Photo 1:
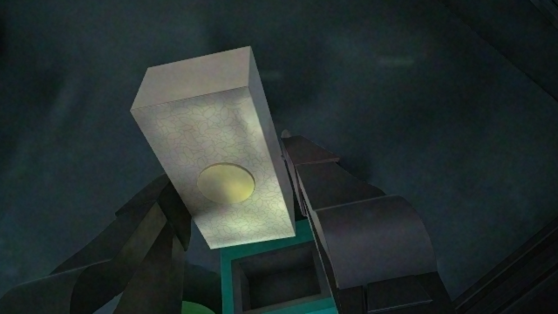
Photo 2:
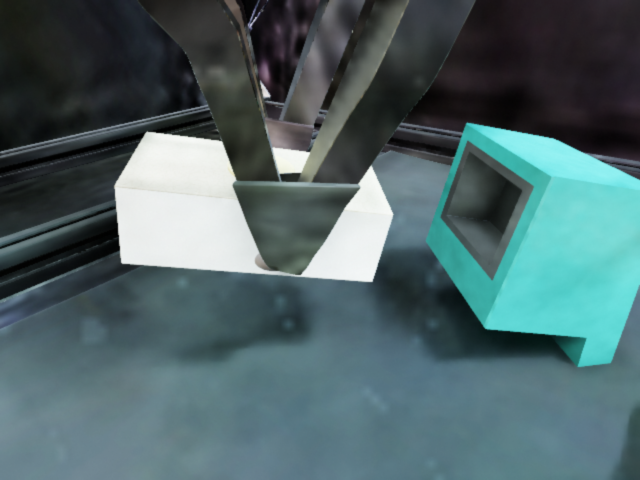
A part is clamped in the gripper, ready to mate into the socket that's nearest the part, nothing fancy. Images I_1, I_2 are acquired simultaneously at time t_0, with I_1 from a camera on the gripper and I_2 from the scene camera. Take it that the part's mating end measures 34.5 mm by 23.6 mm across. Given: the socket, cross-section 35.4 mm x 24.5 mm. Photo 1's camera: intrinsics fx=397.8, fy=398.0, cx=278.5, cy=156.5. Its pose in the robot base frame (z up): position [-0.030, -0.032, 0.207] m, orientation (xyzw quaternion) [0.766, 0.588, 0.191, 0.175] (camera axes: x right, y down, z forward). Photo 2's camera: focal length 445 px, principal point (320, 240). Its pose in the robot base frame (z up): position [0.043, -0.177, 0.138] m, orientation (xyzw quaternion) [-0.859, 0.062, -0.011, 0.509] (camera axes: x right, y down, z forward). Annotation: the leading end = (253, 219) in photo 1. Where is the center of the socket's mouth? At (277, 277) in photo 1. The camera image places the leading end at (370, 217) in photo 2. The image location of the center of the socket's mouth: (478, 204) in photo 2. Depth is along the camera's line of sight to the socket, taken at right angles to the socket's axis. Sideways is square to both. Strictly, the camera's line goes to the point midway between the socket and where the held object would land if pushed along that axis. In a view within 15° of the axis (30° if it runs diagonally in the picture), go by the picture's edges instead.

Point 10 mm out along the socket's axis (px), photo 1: (273, 266)
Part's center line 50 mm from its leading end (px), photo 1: (214, 126)
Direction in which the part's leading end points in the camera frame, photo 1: [0.21, 0.71, 0.67]
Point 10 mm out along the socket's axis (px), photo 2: (450, 200)
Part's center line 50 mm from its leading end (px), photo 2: (205, 200)
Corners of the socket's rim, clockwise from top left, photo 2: (469, 151), (522, 190), (489, 266), (446, 215)
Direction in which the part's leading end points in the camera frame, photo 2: [0.98, 0.09, 0.18]
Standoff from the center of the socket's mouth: 35 mm
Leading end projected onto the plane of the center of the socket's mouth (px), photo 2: (471, 231)
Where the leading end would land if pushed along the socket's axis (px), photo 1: (271, 261)

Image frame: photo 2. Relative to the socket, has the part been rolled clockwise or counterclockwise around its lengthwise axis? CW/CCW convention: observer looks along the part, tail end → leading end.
Clockwise

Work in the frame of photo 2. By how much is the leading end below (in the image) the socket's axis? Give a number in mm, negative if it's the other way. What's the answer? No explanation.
+9

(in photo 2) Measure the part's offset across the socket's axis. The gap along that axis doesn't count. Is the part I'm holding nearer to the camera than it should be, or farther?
It's farther than it should be.

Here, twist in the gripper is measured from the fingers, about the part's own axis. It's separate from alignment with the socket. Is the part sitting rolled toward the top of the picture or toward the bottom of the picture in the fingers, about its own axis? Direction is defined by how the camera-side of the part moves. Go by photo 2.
Down

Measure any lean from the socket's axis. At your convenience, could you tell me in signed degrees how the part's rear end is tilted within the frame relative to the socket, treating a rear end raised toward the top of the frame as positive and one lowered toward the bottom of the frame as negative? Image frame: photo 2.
-2°

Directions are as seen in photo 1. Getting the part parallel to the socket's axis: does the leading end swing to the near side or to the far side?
Far side

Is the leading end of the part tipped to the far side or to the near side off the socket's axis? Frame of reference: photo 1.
Near side
